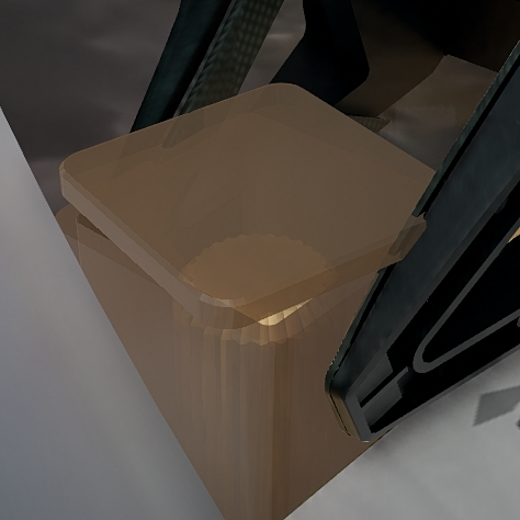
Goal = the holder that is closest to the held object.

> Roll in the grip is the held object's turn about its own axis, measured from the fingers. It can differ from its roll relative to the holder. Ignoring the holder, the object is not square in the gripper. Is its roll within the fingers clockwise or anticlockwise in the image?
Clockwise
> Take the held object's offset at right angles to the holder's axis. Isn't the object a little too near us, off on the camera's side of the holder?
Yes
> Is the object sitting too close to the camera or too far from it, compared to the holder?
Too close
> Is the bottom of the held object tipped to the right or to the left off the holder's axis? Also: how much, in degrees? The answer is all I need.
left, 0.4 deg
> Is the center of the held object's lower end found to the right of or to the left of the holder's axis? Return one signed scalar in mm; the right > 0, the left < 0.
0
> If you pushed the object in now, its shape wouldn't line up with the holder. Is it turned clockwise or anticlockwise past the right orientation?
It's turned clockwise past it.
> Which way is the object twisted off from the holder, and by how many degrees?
Clockwise, 12.9°
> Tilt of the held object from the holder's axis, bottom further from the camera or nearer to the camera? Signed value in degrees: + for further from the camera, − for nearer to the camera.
-0.5
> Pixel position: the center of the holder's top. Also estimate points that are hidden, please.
[254, 212]
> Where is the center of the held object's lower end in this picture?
[257, 203]
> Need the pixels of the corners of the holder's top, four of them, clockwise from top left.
[39, 220], [241, 104], [476, 204], [272, 352]
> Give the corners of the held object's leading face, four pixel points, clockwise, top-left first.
[49, 184], [286, 98], [482, 225], [219, 340]
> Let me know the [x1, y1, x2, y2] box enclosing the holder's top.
[39, 104, 476, 352]
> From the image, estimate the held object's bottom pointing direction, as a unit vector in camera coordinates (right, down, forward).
[0.07, 0.80, 0.59]
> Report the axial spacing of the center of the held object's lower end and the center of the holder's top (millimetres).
2 mm
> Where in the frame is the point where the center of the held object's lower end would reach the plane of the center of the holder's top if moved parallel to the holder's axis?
[257, 215]
